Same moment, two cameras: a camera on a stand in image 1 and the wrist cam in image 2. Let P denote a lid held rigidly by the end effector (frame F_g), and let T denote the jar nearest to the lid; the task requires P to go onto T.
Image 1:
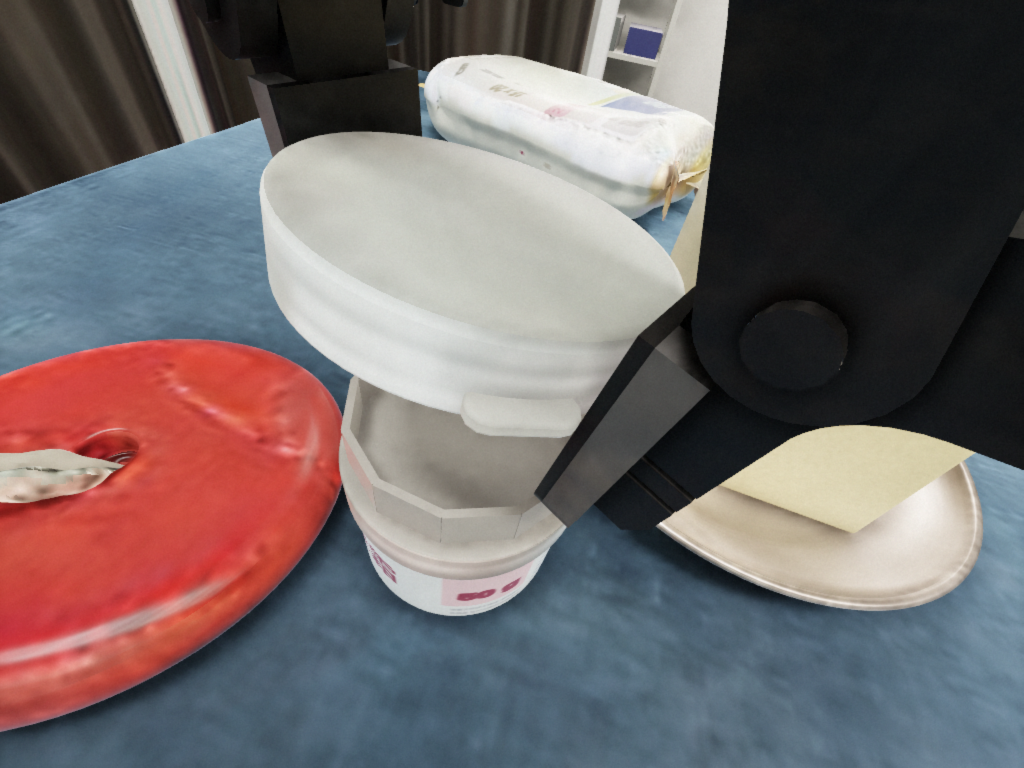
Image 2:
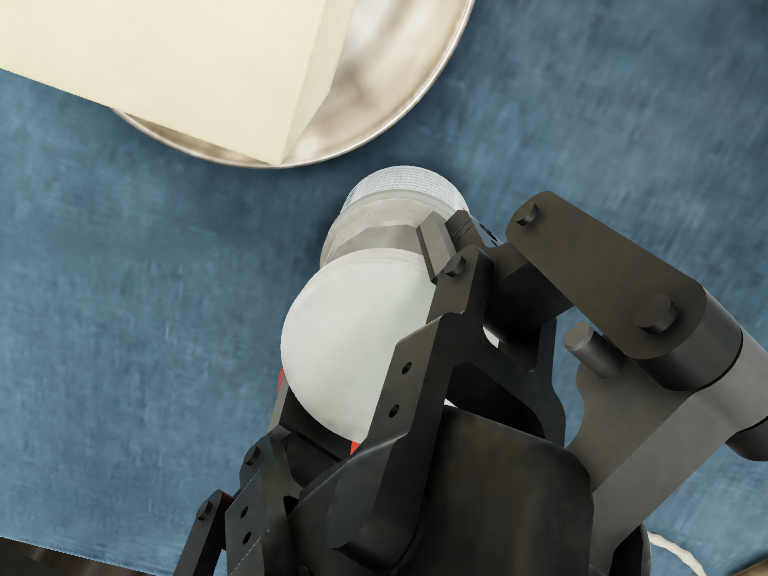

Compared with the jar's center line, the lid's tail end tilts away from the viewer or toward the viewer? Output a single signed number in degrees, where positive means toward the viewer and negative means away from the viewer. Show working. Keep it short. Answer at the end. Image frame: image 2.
If it were straight, the lid would be seen about 35° from end-on
It's seen about 27° from end-on
Its tail end leans 35 - 27 = 8° toward the viewer, so its leading end points away from the viewer
Answer: 8
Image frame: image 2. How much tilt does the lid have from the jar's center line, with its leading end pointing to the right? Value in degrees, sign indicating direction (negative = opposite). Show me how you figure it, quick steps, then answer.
Leading end at [387, 341]
10 mm back along its center line: [381, 359]
If it were straight, that would be at [384, 364]
The difference has a component of 3.0 px to the left
At about 3.99 px/mm, that's 3.0 / 3.99 = 0.8 mm
Its tail end leans asin(0.8 / 10) = 5° that way, so its leading end points to the right
Answer: 5
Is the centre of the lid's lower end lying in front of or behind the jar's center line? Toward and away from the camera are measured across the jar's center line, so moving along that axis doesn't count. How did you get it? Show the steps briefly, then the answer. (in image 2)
Image 2: leading end at [387, 341], jar at [395, 290]
Image 1: leading end at [477, 284], jar at [473, 402]
Let g be the gap along the axis, d the offset away from image 2's camera, and s the offset to the right in image 2
s ≈ -0.1 mm
In image 2 it looks 13.7 mm out along the axis: 0.5 g + 0.87 d = 13.7
In image 1 it looks 16.9 mm out along the axis: 0.66 g + 0.08 d - 0.74 s = 16.9
Solving: g = 25.4 mm, d = 1.2 mm
Answer: Behind
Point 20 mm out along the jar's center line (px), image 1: [482, 315]
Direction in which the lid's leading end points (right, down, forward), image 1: [-0.28, 0.71, 0.65]
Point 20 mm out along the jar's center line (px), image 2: [389, 327]
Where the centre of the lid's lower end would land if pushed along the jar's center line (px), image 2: [394, 294]
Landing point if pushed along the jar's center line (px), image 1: [466, 400]
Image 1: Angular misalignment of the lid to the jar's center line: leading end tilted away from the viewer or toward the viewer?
Toward
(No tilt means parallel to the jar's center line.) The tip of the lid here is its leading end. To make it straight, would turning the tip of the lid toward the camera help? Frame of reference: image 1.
No
